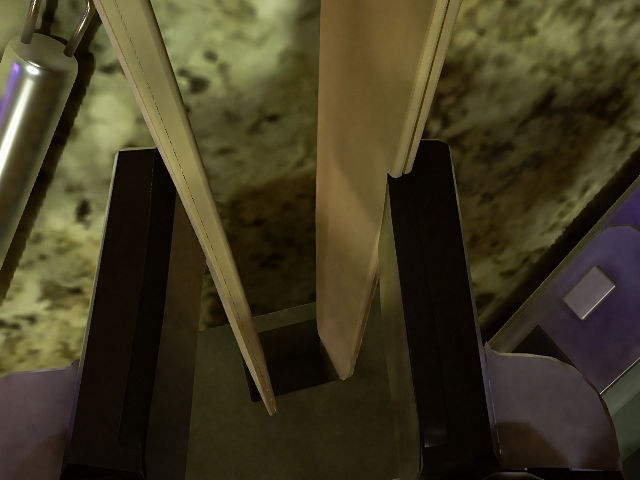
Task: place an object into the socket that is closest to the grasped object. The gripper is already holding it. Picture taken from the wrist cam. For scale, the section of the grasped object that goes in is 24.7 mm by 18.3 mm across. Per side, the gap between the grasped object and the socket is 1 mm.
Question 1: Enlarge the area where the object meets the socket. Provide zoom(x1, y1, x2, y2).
zoom(170, 220, 430, 480)
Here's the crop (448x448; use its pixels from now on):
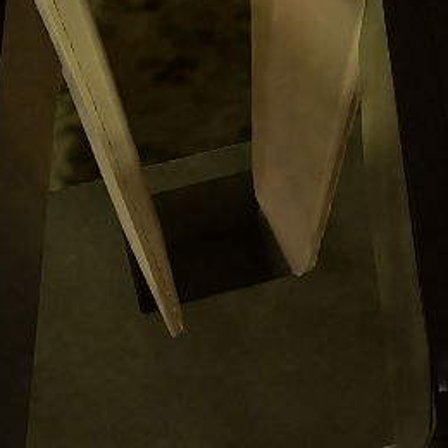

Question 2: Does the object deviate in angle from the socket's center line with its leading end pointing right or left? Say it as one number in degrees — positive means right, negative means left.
0

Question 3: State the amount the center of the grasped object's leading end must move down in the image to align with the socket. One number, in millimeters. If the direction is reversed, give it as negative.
-6.7

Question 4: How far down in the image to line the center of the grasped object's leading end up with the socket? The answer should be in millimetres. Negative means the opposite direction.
-6.7

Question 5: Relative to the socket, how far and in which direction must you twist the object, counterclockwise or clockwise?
Twist it 11° clockwise.

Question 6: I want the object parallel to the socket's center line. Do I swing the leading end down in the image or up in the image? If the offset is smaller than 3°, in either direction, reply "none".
down

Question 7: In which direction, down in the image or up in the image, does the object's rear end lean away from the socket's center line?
down

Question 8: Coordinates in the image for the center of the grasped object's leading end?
(220, 260)

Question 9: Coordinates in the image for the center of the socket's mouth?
(202, 238)

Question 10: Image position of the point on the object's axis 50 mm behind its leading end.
(214, 190)

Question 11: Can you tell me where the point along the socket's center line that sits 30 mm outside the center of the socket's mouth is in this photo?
(198, 188)

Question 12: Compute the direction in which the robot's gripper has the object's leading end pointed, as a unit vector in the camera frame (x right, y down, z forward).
[-0.01, 0.34, 0.94]

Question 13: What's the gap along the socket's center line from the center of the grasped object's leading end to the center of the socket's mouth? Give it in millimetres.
Can't tell exactly from nearly end-on: probably 4 to 28 mm. A look from the side would help.

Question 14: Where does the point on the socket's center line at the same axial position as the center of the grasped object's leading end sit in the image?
(201, 220)

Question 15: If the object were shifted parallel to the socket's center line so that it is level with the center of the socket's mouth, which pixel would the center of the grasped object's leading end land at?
(221, 276)
